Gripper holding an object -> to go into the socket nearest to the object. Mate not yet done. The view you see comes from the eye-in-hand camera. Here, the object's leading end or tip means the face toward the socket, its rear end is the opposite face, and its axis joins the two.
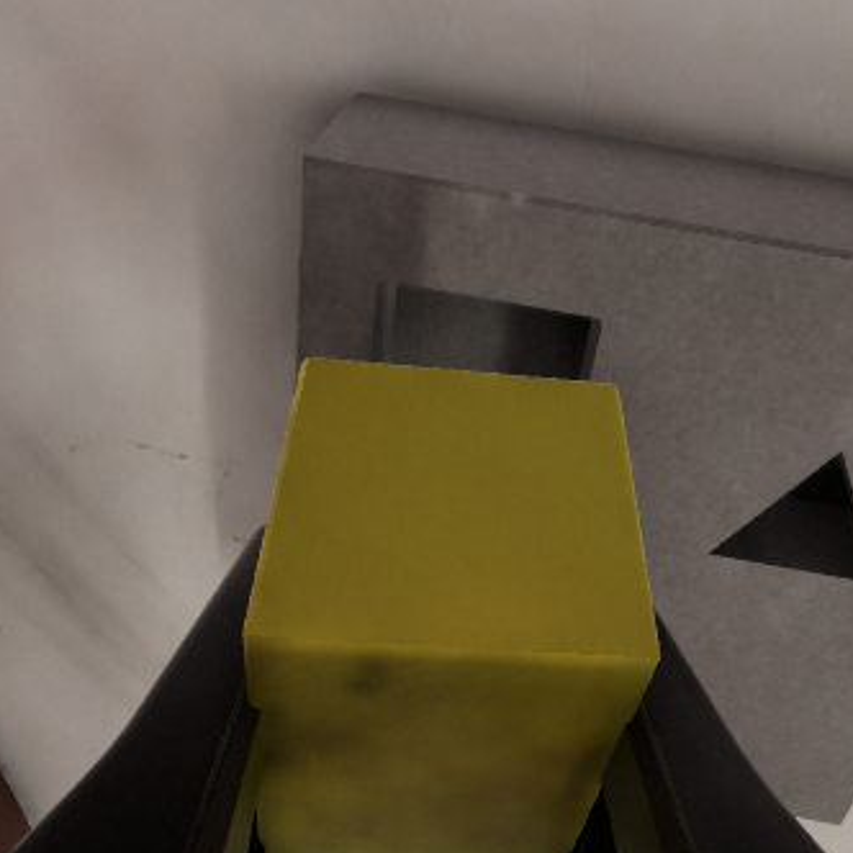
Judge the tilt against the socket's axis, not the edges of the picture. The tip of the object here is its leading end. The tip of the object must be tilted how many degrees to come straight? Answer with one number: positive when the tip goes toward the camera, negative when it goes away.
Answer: -9°
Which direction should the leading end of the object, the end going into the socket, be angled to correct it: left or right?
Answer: right
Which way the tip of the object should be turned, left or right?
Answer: It should be turned to the right.
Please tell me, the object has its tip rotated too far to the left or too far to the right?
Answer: Too far to the left.
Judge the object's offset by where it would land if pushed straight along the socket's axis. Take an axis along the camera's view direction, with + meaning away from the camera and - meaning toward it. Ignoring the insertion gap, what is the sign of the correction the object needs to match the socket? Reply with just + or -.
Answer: +
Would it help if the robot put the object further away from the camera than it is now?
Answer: Yes
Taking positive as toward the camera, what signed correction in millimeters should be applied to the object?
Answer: -13.1 mm
